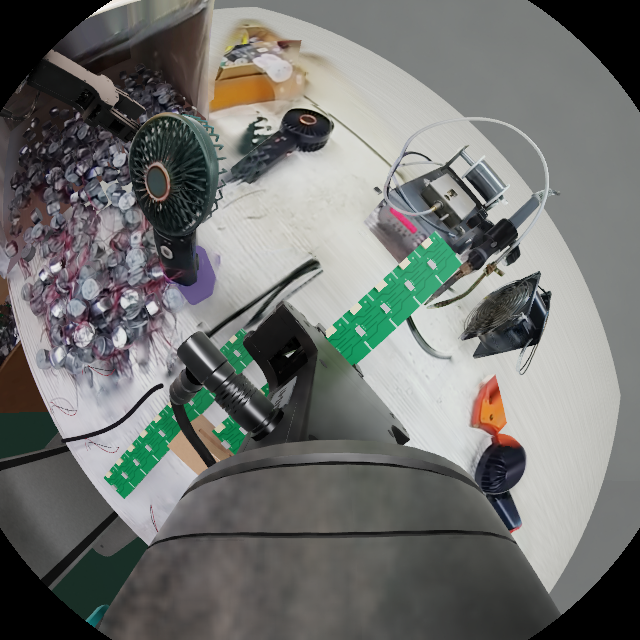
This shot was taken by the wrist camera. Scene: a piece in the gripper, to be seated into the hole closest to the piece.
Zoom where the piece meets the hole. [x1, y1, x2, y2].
[170, 410, 270, 510]
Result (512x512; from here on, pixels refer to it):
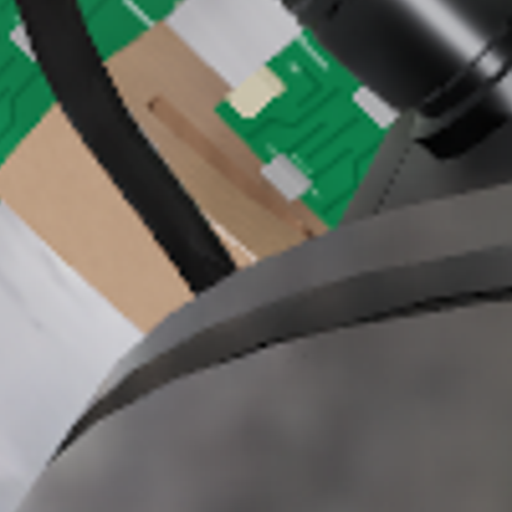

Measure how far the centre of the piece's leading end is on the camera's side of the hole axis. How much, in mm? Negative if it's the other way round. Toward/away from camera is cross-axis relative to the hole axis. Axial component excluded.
-3.4

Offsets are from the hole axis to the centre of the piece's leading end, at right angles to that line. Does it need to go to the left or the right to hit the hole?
left

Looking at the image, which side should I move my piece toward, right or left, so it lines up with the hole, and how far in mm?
Left, 6.0 mm

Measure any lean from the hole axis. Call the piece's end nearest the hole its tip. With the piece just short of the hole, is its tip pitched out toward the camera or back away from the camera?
Back away from the camera

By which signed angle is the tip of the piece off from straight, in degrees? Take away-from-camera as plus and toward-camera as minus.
+12°
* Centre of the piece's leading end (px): [279, 182]
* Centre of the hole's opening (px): [232, 174]
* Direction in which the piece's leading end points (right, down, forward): [-0.74, 0.67, 0.08]
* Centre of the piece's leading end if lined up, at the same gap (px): [244, 161]
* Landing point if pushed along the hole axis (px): [267, 194]
